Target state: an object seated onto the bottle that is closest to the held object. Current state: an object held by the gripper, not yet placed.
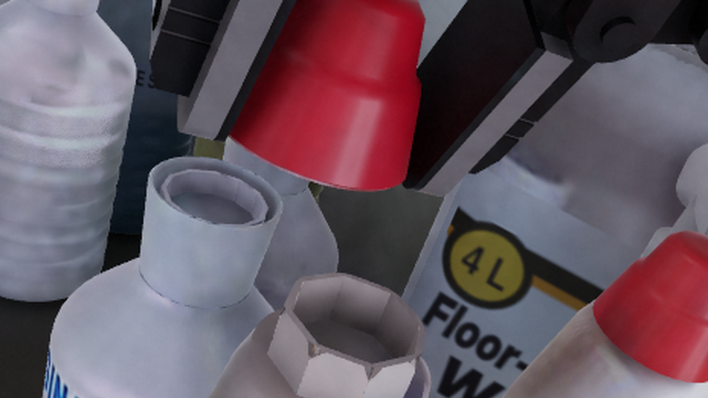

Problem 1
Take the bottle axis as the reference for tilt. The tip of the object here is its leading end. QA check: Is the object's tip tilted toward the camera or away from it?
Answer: The tip is tilted 4° toward the camera.

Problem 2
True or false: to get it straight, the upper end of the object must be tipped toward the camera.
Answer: True

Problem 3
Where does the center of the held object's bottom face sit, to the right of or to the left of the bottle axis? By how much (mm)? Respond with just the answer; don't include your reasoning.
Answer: Left, 18.3 mm

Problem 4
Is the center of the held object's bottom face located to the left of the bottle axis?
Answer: Yes

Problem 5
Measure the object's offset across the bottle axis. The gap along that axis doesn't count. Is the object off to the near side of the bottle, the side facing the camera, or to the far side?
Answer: far

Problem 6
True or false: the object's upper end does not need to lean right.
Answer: true

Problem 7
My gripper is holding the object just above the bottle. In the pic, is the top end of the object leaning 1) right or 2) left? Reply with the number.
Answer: 1

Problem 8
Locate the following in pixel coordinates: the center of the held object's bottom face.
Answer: x=310, y=142

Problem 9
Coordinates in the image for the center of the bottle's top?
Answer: x=356, y=316

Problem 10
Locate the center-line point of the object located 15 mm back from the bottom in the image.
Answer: x=339, y=60

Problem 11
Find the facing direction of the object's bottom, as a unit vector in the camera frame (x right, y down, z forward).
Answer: [-0.36, 0.82, 0.45]

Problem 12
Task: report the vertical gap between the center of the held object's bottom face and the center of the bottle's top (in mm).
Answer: 27.8 mm

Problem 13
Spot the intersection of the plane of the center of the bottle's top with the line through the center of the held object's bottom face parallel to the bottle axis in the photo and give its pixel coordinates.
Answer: x=270, y=270

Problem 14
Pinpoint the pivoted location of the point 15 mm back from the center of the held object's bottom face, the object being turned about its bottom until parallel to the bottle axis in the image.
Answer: x=335, y=61
